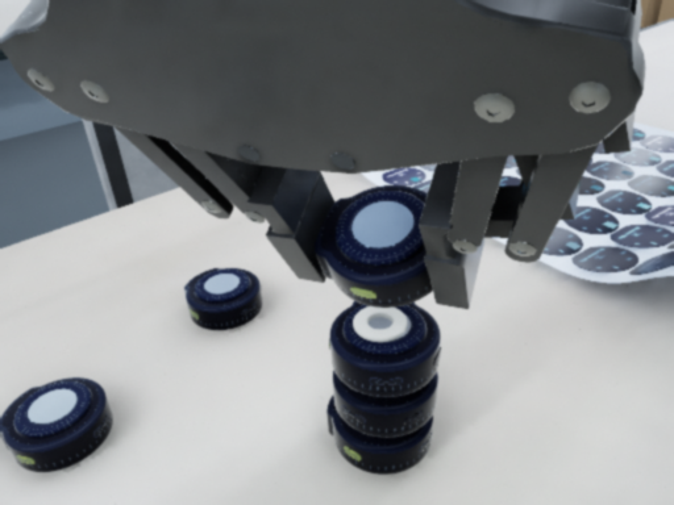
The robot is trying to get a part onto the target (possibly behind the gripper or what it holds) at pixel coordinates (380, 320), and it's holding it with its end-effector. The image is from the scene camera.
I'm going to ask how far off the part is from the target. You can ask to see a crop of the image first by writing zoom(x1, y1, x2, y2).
zoom(290, 190, 480, 380)
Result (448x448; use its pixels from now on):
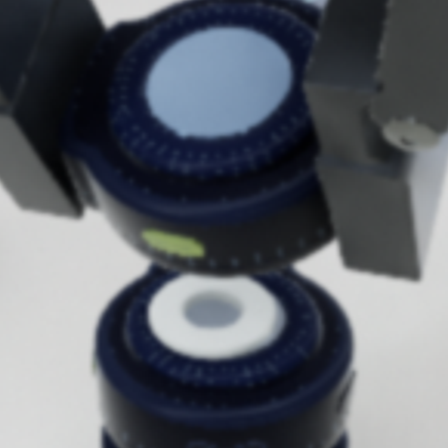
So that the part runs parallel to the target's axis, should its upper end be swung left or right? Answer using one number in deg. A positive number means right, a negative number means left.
9
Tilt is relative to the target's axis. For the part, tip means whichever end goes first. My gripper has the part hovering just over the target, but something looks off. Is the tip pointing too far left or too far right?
Too far right.
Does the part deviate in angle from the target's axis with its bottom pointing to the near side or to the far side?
Far side
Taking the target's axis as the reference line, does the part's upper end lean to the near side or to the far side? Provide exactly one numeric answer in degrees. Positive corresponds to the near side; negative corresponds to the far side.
19
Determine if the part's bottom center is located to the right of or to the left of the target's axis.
Right
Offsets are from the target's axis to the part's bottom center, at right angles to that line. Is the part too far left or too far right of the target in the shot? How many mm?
Right, 1.9 mm
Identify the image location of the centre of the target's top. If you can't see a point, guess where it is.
(212, 307)
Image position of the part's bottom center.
(228, 158)
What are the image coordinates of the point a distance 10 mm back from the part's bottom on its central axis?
(212, 94)
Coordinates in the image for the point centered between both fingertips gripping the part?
(224, 152)
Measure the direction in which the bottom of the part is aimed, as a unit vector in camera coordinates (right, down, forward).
[0.22, 0.62, 0.75]
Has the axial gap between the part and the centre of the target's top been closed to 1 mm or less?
No
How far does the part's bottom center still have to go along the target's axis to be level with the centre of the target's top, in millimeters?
20.4 mm
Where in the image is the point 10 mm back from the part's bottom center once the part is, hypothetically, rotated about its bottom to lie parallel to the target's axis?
(227, 71)
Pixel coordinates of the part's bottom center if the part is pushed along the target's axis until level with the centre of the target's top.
(229, 315)
